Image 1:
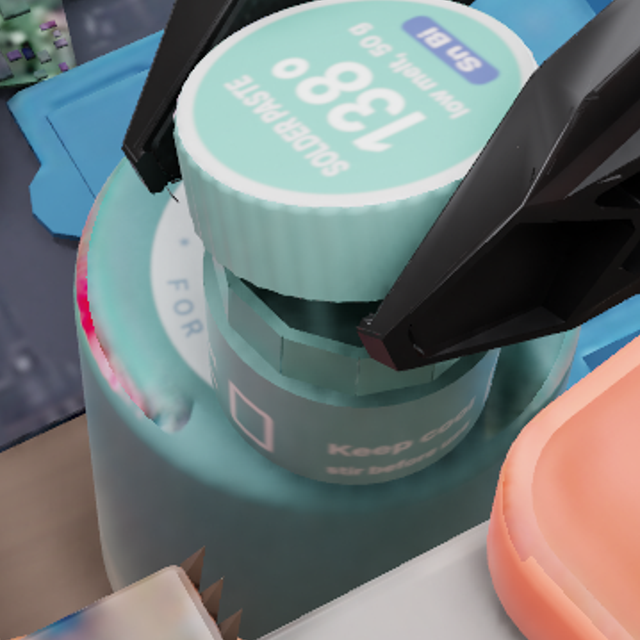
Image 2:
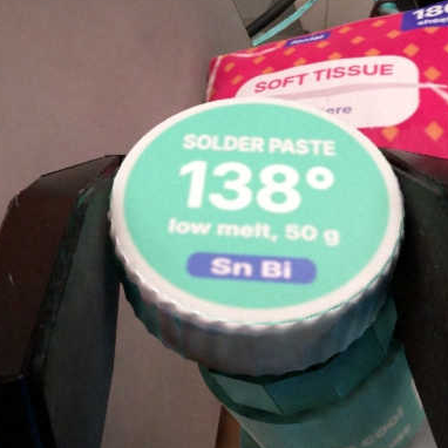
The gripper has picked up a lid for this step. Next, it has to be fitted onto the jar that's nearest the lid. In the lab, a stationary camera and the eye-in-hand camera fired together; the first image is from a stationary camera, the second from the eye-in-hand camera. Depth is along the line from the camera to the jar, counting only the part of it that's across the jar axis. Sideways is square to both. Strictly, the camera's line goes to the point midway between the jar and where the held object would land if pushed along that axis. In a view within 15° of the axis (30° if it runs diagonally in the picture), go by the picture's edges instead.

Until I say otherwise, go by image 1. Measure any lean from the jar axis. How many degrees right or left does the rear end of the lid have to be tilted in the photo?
11° right.
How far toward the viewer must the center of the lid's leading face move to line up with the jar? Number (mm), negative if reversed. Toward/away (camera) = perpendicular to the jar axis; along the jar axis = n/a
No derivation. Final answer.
0
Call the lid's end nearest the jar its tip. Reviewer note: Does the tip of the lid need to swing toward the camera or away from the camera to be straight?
The tip needs to swing 20° away from the camera.
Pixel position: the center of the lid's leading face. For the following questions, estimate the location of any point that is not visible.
[370, 186]
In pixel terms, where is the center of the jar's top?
[363, 226]
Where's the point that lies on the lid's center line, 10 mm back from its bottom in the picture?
[359, 109]
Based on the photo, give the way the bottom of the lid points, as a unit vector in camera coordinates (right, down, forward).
[0.07, 0.76, 0.65]
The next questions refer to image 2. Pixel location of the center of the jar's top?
[277, 282]
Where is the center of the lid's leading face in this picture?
[254, 248]
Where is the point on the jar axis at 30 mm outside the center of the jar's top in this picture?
[194, 138]
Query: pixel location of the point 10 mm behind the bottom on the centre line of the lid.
[255, 203]
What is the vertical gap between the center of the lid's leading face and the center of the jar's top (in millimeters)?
8 mm
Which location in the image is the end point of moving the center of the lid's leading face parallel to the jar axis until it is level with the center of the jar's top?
[274, 283]
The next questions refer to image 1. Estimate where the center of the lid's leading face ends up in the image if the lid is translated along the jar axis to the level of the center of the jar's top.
[366, 228]
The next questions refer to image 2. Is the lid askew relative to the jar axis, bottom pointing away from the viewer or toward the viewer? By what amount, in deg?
Away, 13 deg
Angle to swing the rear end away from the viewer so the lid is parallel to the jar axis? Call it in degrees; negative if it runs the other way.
13
